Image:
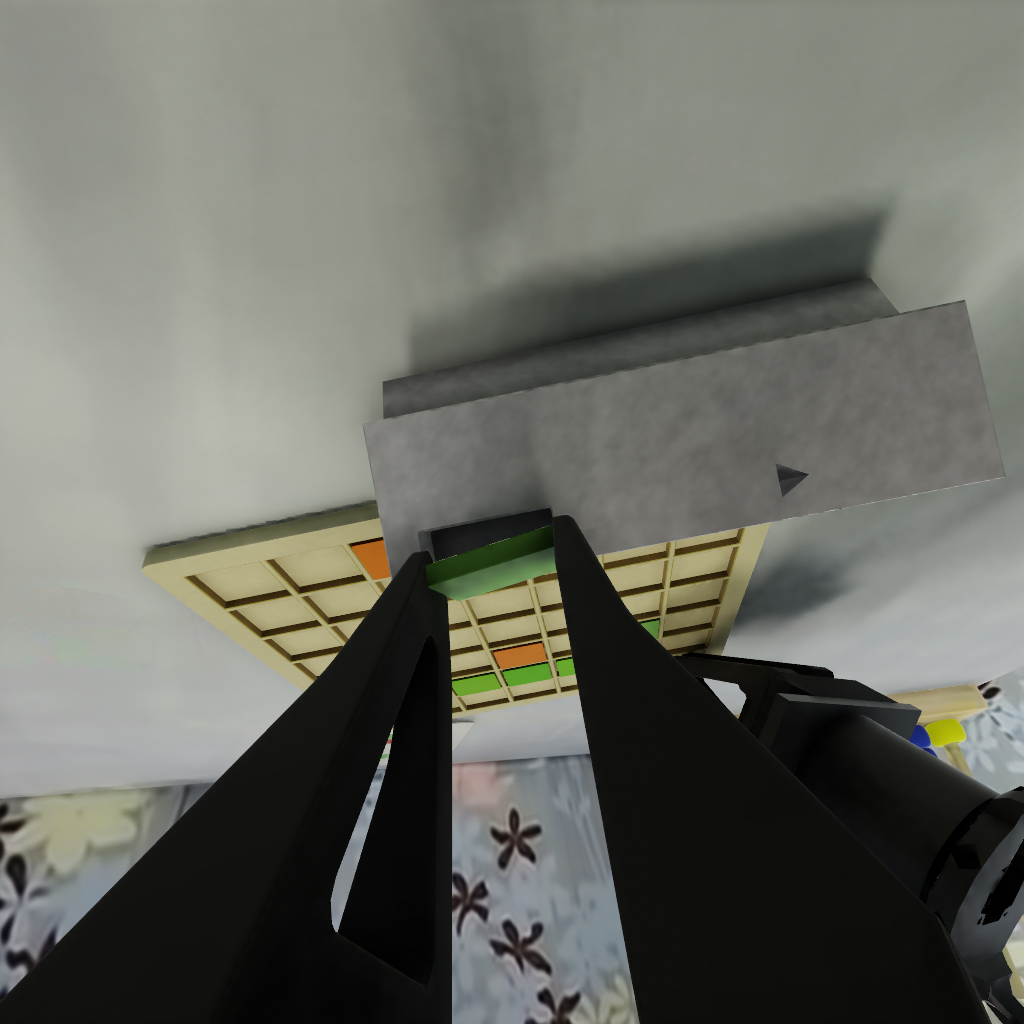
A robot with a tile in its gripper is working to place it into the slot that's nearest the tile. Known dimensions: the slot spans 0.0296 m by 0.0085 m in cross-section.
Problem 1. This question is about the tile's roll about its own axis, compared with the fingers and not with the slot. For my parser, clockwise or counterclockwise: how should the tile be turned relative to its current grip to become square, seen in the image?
clockwise
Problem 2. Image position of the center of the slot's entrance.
[487, 537]
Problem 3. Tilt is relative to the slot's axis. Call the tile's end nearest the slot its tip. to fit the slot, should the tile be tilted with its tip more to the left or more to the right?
left
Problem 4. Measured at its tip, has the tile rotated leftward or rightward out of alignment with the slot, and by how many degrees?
Rightward, 5°
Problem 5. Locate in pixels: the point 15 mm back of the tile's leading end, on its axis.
[499, 564]
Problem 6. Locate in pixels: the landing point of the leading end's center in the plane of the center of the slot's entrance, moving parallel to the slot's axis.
[511, 574]
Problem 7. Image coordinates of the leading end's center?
[511, 575]
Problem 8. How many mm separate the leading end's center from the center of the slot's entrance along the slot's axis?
Hard to tell when looking along the axis: roughly 0 to 14 mm. A side view would settle it.
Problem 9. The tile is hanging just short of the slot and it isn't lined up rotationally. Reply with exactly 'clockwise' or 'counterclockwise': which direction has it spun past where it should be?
counterclockwise
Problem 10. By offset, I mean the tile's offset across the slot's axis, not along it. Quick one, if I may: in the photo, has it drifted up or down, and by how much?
Down, 8 mm
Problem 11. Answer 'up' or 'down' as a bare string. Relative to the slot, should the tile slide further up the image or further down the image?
up
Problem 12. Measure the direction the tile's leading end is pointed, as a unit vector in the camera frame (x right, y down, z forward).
[0.14, 0.24, 0.96]
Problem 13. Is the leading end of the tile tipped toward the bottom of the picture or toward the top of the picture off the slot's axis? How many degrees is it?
down, 12°
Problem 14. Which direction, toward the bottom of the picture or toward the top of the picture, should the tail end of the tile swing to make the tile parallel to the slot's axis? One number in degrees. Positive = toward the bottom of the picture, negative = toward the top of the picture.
12
